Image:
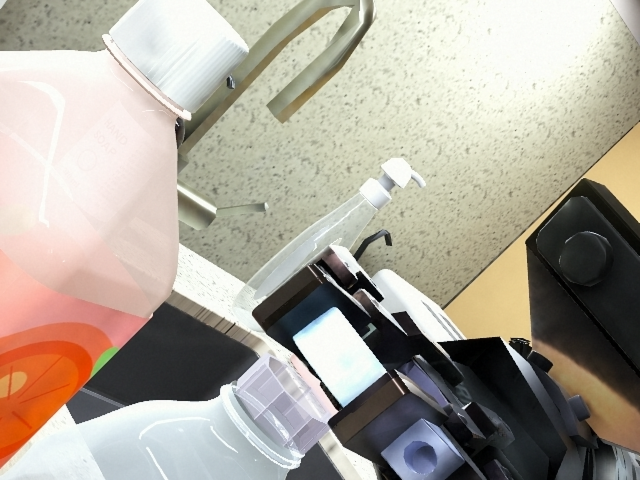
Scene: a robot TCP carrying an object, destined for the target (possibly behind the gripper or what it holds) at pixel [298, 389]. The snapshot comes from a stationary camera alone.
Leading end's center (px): (329, 386)
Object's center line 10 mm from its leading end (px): (359, 363)
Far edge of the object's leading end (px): (330, 383)
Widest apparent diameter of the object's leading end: 123 px
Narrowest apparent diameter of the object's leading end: 5 px
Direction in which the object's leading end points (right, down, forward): [-0.79, 0.61, -0.02]
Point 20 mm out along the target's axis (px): (351, 337)
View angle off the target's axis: 77 deg
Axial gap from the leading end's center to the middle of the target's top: 7.4 mm
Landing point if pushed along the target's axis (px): (309, 405)
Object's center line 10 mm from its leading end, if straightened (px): (356, 360)
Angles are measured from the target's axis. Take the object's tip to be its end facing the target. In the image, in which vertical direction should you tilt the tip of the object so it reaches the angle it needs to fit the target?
Down
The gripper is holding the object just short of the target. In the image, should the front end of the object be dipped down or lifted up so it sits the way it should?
down
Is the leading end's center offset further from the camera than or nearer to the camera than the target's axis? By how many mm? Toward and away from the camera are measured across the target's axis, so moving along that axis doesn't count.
Nearer, 3.8 mm
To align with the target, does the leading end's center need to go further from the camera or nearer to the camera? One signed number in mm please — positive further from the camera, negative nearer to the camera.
3.8
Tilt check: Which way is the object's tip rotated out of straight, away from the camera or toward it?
The tip is rotated 10° toward the camera.
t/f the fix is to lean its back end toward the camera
true
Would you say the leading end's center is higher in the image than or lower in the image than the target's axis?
Lower
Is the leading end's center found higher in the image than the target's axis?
No
